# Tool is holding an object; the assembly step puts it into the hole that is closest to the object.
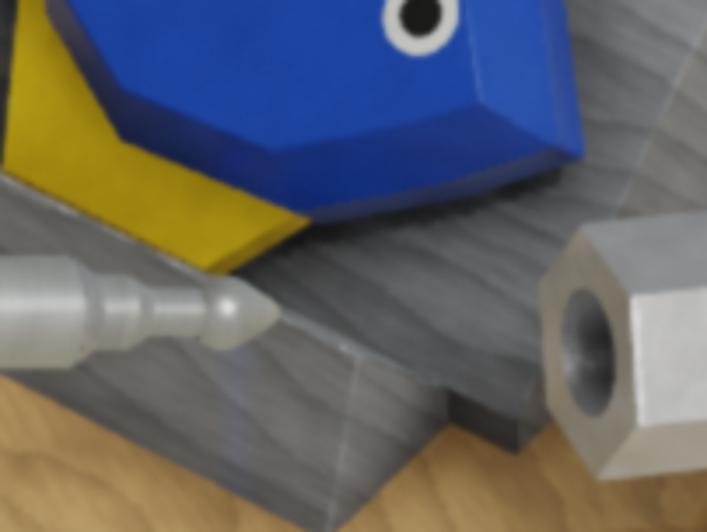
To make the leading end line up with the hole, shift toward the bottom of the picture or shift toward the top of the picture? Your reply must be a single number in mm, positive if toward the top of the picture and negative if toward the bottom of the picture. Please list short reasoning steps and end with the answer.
Leading end at (276, 312), hole at (587, 352)
Gap along the axis ≈ 23.8 mm
Pushed straight in, it lands at (546, 283)
Its miss has a component of 73.4 px toward the top of the picture
Scale that way ≈ 12.38 px/mm
Offset = 73.4 / 12.38 = 5.9 mm
Answer: -5.9

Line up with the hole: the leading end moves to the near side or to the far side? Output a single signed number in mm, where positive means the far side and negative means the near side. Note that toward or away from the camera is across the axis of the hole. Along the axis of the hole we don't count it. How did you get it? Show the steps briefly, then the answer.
Leading end at (276, 312), hole at (587, 352)
Gap along the axis ≈ 23.8 mm
Pushed straight in, it lands at (546, 283)
Its miss has a component of 33.4 px to the far side
Scale that way ≈ 5.0 px/mm
Offset = 33.4 / 5.0 = 6.7 mm
Answer: -6.7

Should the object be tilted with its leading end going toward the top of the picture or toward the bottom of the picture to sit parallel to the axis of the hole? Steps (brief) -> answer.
Leading end at (276, 312)
10 mm back along its center line: (158, 312)
If it were straight, that would be at (160, 324)
The difference has a component of 12.7 px toward the top of the picture
At about 12.54 px/mm, that's 12.7 / 12.54 = 1.0 mm
Its tail end leans asin(1.0 / 10) = 6° that way, so its leading end points toward the bottom of the picture
Answer: up

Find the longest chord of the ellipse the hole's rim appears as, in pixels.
130 px

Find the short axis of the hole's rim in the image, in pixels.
53 px

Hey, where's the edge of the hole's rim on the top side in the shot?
(581, 288)

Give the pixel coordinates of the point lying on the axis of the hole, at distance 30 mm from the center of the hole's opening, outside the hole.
(243, 390)

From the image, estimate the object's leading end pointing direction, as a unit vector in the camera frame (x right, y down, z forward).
[0.94, -0.01, 0.35]

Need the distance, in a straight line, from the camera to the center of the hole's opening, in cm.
73.2 cm
